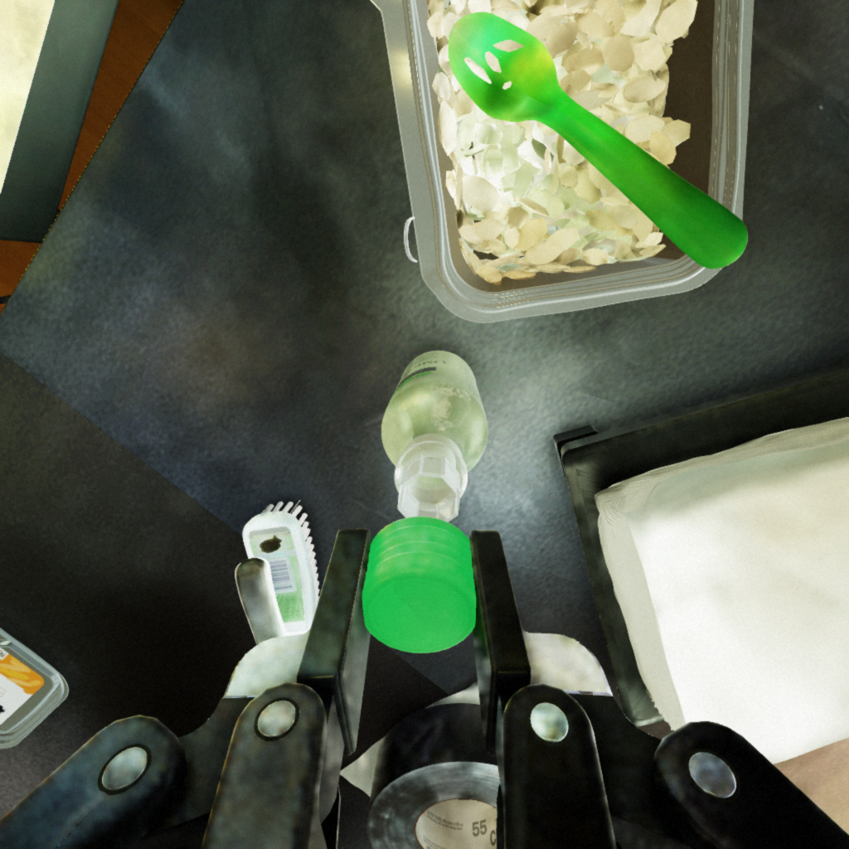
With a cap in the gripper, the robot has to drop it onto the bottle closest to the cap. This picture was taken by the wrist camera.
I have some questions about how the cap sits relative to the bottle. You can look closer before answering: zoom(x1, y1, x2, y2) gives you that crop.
zoom(310, 400, 570, 660)
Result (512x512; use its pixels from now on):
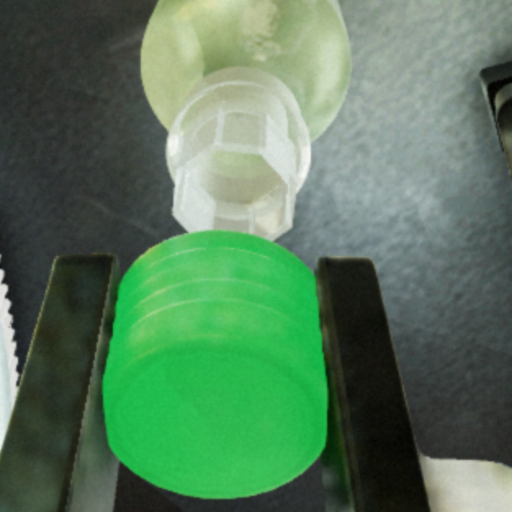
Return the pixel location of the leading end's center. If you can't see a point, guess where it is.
(221, 304)
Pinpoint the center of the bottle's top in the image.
(234, 199)
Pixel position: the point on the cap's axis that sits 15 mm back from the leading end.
(215, 403)
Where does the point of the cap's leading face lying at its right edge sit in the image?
(323, 312)
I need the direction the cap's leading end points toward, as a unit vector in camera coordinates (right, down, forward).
[0.03, -0.44, 0.90]
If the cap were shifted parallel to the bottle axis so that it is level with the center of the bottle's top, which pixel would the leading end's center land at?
(231, 189)
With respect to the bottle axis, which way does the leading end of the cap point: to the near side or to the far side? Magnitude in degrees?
near side, 9°
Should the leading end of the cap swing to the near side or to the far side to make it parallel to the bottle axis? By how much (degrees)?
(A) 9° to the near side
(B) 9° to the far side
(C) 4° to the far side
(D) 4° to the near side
B
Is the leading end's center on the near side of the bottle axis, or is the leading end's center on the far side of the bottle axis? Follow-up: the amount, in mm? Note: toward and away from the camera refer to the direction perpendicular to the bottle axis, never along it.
near side, 1.6 mm
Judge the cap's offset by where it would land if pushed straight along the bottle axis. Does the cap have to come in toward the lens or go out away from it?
out
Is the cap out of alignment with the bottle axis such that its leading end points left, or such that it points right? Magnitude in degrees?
left, 1°
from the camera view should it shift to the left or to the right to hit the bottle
to the right
